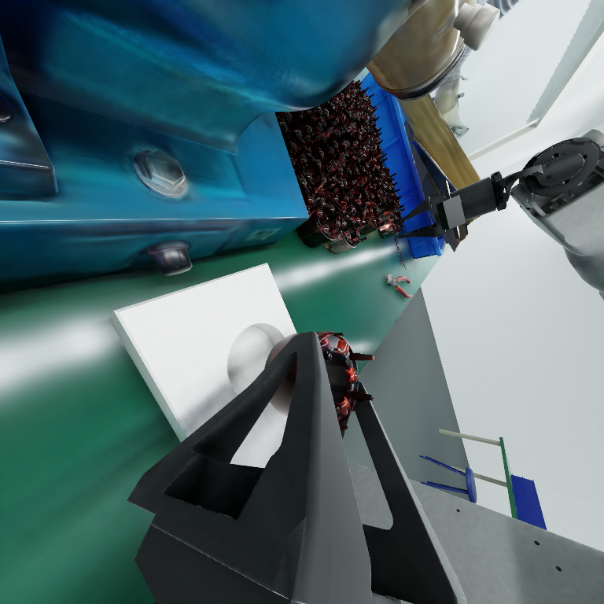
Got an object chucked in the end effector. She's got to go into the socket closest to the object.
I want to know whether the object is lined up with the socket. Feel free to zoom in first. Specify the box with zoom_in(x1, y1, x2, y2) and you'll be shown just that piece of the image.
zoom_in(200, 320, 400, 520)
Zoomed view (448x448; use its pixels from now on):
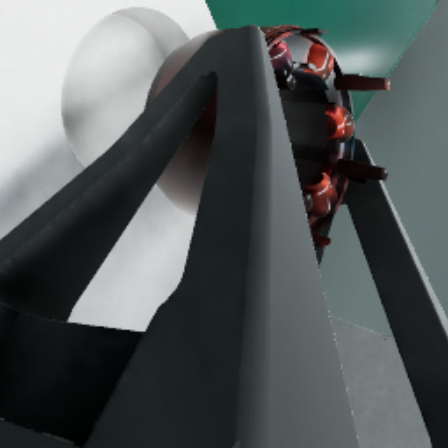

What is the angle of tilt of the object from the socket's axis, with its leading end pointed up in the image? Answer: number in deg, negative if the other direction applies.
1

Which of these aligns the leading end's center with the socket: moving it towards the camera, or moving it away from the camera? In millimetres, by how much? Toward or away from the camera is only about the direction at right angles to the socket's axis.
11.6 mm towards

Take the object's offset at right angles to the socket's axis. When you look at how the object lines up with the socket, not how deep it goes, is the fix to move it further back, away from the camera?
No

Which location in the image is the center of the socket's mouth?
(141, 91)

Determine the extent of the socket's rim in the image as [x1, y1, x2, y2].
[61, 7, 202, 184]

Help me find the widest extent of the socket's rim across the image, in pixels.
179

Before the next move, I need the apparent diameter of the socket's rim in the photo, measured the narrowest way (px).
139

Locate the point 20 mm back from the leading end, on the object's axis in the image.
(263, 124)

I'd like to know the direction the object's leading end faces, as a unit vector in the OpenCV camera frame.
[-0.72, 0.16, 0.67]

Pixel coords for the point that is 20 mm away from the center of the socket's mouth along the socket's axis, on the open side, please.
(185, 92)

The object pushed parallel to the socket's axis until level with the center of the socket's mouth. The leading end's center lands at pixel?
(168, 114)

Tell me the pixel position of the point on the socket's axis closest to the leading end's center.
(180, 92)
